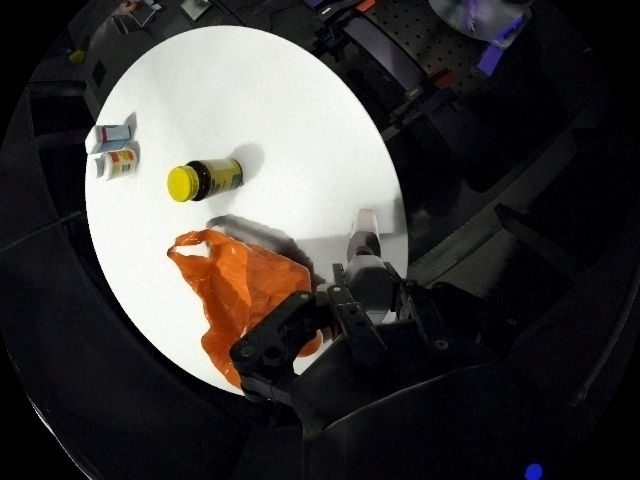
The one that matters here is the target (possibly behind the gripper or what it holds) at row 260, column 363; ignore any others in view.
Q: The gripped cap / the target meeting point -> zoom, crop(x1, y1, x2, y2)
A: crop(300, 230, 410, 340)
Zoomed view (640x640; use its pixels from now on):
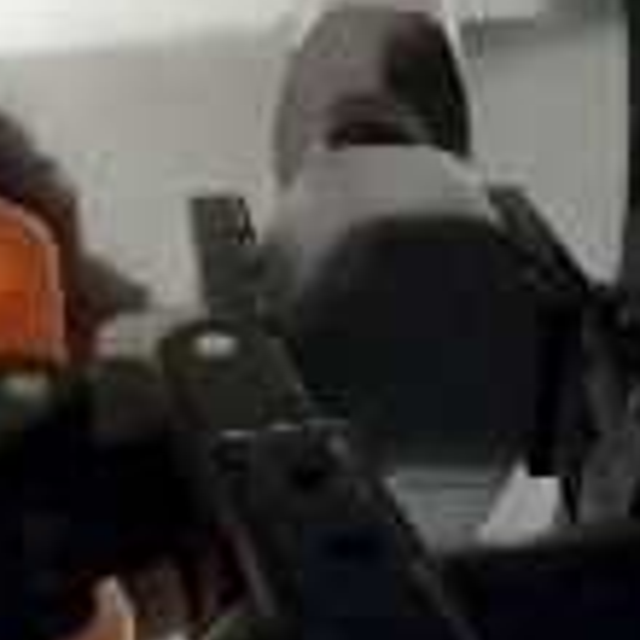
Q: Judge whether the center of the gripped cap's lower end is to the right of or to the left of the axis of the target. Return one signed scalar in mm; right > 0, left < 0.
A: 2.2
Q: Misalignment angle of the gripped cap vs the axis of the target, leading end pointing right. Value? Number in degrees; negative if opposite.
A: -13
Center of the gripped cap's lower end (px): (371, 319)
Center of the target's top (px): (368, 176)
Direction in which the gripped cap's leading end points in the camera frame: [-0.01, -0.29, 0.96]
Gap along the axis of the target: 41.9 mm
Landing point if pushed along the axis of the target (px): (383, 173)
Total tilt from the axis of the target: 14°
